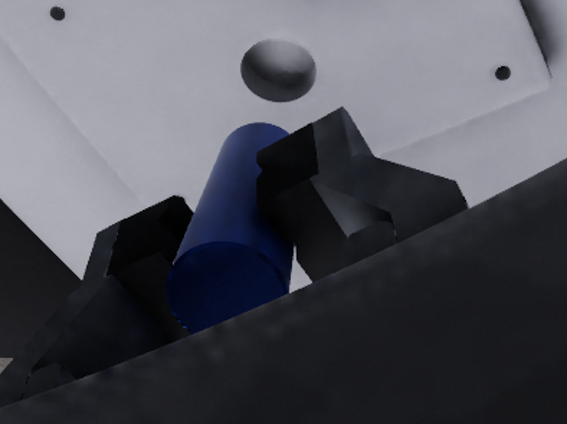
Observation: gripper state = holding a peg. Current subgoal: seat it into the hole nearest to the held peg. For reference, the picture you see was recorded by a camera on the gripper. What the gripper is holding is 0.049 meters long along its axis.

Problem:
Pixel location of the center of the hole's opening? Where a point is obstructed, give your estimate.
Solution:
(278, 71)

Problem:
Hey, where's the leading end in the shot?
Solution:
(261, 161)

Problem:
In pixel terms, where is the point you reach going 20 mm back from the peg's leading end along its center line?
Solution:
(249, 205)

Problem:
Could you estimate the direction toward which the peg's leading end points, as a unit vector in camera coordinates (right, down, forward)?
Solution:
[0.15, -0.29, 0.95]

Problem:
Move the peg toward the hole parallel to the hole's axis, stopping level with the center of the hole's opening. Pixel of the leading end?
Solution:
(277, 65)

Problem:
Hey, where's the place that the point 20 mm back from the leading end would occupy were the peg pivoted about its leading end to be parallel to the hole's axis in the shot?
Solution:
(248, 237)

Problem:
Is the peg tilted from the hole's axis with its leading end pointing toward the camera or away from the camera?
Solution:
Away

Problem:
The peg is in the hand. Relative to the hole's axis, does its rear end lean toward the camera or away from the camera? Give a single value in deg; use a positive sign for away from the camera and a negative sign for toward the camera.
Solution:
-19

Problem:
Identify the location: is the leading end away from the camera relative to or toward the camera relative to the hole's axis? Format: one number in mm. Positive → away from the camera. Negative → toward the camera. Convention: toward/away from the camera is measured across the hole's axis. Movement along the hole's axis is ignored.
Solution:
-1.7
